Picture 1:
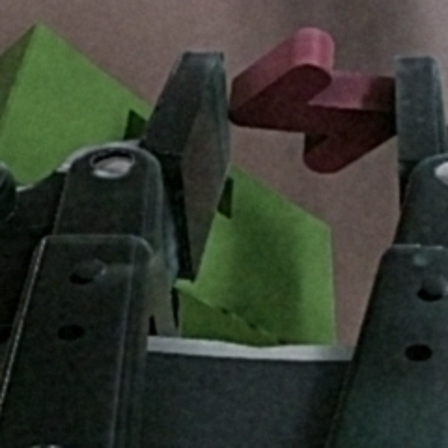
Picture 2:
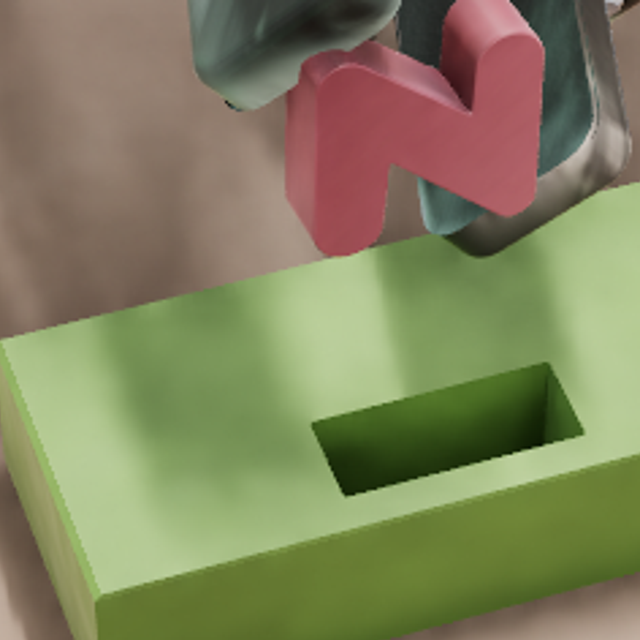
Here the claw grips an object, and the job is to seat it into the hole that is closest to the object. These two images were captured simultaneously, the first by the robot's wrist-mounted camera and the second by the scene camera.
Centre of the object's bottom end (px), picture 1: (276, 133)
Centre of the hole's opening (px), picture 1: (180, 165)
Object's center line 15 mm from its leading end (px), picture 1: (331, 94)
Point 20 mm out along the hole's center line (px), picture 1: (250, 115)
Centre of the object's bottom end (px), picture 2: (409, 218)
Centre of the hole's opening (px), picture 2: (447, 428)
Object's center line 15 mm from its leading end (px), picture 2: (415, 91)
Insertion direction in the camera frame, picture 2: [0.01, 0.63, 0.77]
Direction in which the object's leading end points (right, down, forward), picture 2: [-0.02, 0.74, 0.67]
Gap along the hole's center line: 25 mm
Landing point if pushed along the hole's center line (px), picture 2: (406, 389)
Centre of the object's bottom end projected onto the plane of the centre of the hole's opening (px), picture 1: (185, 195)

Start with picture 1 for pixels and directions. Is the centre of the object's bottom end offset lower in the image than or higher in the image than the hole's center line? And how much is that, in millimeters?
5 mm lower

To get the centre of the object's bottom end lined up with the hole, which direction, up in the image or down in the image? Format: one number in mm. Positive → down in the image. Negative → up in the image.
-5

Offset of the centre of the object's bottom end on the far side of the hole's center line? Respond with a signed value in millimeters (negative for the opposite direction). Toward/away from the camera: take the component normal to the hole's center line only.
-5

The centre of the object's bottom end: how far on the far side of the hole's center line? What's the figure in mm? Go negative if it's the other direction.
-5

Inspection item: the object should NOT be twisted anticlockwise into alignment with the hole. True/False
True

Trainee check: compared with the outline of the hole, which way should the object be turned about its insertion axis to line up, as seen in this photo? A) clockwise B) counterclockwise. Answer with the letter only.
A

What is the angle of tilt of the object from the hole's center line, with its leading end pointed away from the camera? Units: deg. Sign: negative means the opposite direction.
9

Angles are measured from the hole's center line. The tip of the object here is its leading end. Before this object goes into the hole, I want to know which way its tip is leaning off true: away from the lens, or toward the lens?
Away from the lens

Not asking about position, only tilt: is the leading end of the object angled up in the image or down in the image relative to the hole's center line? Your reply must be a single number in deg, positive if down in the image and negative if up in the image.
0

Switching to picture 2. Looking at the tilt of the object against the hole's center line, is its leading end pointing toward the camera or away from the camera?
Toward

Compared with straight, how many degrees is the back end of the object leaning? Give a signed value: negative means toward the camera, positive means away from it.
+9°
